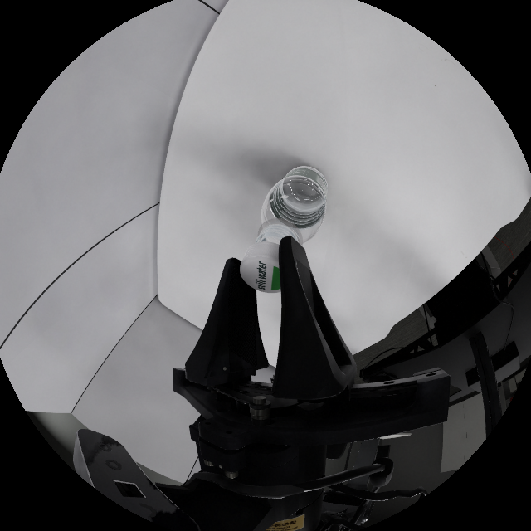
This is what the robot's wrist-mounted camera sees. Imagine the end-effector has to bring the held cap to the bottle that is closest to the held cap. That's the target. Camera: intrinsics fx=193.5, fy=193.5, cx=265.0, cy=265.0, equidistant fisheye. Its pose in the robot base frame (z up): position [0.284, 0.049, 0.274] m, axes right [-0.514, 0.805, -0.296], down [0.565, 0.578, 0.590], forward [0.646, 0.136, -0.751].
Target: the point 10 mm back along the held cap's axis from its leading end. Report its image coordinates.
(265, 274)

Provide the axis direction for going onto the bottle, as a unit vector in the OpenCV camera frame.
[0.30, -0.59, 0.75]

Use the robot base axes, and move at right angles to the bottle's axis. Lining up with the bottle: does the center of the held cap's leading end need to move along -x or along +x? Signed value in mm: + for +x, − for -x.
-2

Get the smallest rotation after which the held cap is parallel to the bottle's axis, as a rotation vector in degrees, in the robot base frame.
[7, -4, 0]

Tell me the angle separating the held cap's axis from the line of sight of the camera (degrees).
45 degrees

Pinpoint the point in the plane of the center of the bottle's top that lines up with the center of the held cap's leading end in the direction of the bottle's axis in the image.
(272, 256)

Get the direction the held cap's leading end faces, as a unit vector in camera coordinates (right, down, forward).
[0.23, -0.69, 0.69]

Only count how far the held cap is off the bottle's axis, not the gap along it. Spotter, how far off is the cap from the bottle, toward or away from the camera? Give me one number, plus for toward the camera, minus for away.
-2 mm

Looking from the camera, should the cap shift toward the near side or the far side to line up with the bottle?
Near side

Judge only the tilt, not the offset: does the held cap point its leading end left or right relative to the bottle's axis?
Left

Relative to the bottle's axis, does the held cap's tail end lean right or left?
Right

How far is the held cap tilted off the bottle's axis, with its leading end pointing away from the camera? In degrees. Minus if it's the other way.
-5

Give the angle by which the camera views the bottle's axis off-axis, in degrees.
37 degrees

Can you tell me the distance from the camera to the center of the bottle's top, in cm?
12.0 cm

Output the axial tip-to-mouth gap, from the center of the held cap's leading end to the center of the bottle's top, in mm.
6 mm

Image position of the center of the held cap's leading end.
(269, 262)

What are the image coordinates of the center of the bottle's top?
(272, 253)

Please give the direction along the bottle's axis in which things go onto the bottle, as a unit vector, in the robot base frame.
[0.00, 0.00, -1.00]
